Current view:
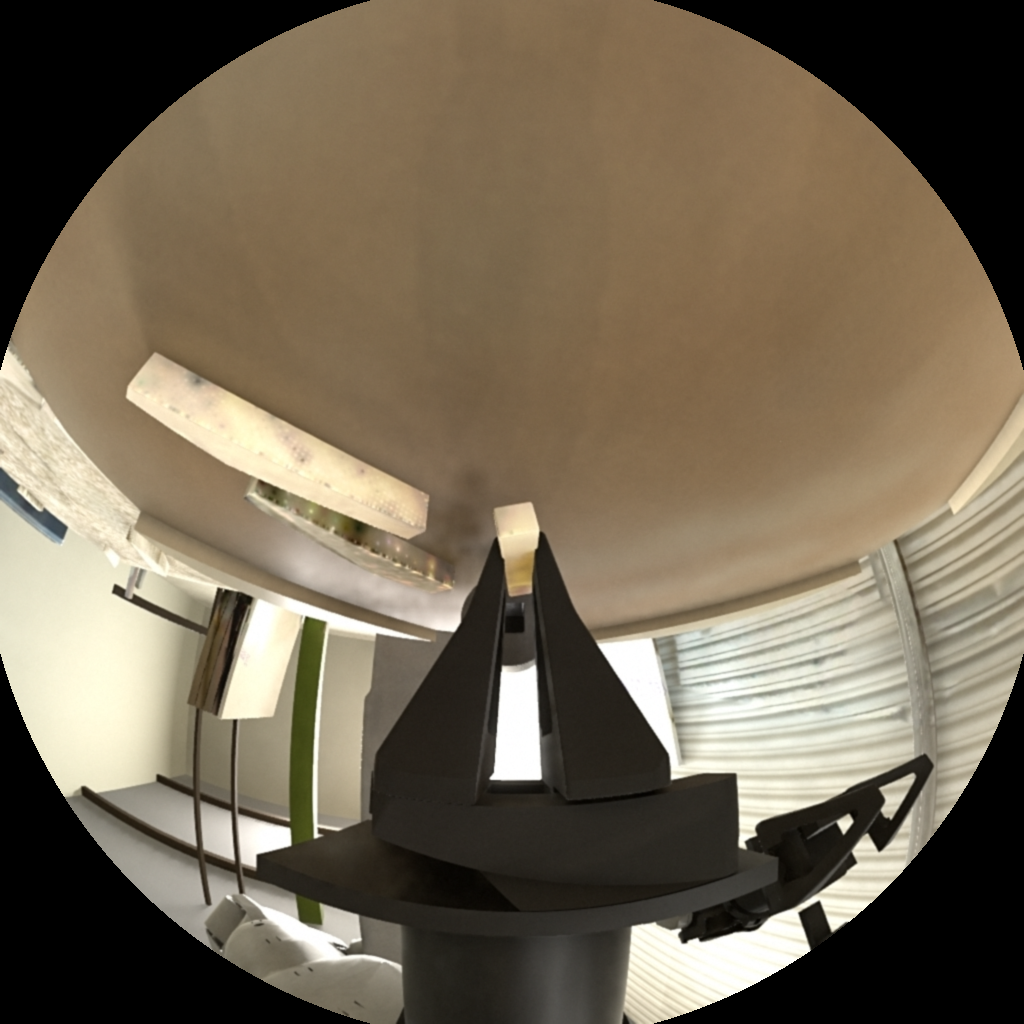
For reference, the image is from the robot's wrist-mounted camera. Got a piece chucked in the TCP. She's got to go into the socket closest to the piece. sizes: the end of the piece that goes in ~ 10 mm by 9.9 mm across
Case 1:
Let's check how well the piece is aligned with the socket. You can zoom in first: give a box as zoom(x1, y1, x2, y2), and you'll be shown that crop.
zoom(470, 520, 590, 640)
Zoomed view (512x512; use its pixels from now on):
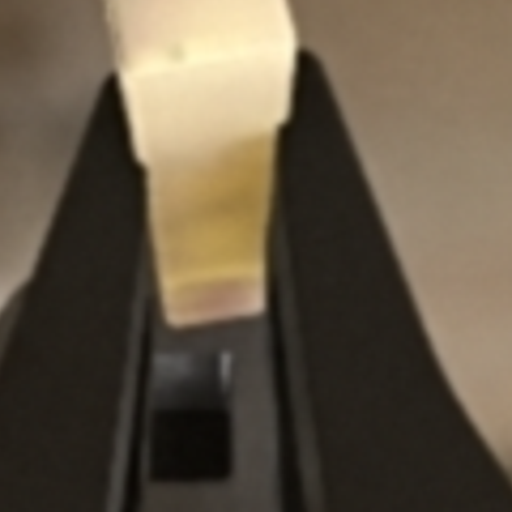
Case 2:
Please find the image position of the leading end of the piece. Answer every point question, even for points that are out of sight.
x=208, y=274
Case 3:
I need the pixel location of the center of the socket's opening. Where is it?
x=166, y=417
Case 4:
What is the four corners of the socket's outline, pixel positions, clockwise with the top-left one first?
x=100, y=352, x=233, y=352, x=234, y=483, x=96, y=482
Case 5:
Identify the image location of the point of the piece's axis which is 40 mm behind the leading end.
x=202, y=48
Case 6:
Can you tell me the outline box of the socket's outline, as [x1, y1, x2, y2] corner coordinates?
[96, 352, 234, 483]
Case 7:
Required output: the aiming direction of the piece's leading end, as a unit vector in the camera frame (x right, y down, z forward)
[0.03, 0.55, 0.84]
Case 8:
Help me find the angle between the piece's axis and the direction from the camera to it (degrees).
22 degrees
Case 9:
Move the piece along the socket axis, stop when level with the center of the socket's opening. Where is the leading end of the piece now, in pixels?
x=208, y=340
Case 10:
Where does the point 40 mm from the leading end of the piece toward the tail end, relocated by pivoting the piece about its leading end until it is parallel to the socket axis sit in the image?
x=208, y=77
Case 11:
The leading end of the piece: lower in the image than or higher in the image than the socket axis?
higher
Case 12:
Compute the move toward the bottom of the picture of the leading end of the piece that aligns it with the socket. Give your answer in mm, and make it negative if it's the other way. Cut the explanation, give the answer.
8.0
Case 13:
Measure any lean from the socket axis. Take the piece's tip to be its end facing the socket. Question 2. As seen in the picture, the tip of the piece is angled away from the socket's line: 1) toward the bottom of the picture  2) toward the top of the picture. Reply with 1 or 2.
1
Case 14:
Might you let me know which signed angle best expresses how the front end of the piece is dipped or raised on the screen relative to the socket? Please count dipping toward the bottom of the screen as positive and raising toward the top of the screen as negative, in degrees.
+3°
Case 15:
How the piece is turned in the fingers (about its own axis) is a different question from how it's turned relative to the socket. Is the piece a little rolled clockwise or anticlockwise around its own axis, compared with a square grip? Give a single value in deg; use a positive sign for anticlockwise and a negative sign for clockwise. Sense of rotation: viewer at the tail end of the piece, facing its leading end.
12
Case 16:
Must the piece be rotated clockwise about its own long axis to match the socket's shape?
yes
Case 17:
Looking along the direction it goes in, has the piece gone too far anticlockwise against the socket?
Yes
